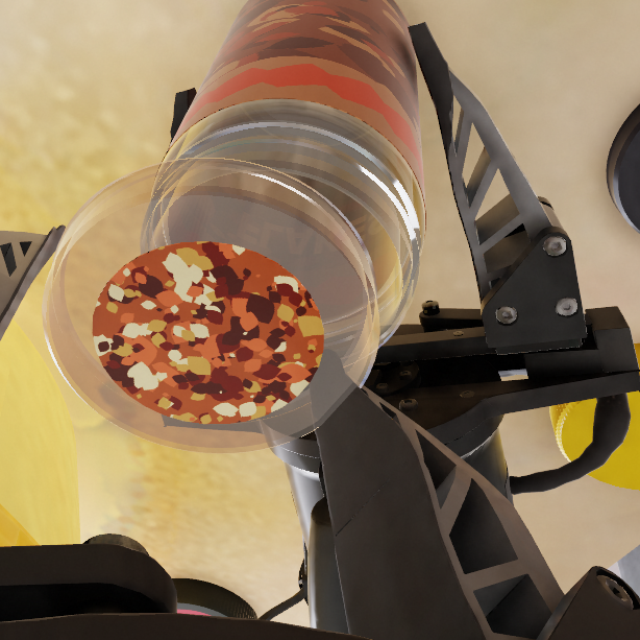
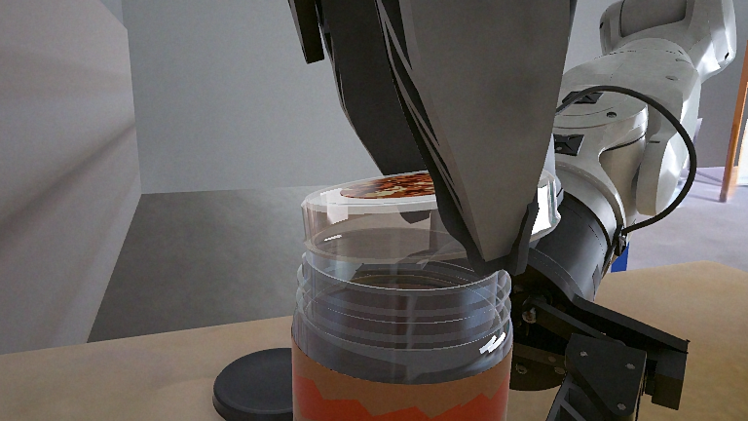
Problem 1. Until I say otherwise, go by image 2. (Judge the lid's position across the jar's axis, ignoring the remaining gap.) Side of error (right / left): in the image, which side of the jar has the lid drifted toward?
Right
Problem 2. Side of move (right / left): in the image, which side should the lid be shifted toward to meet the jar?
Left
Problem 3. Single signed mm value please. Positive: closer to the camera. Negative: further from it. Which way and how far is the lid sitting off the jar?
8.8
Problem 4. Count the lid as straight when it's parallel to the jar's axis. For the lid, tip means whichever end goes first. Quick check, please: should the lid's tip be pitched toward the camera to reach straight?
No
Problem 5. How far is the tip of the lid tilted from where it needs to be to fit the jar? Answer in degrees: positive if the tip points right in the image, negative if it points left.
+8°
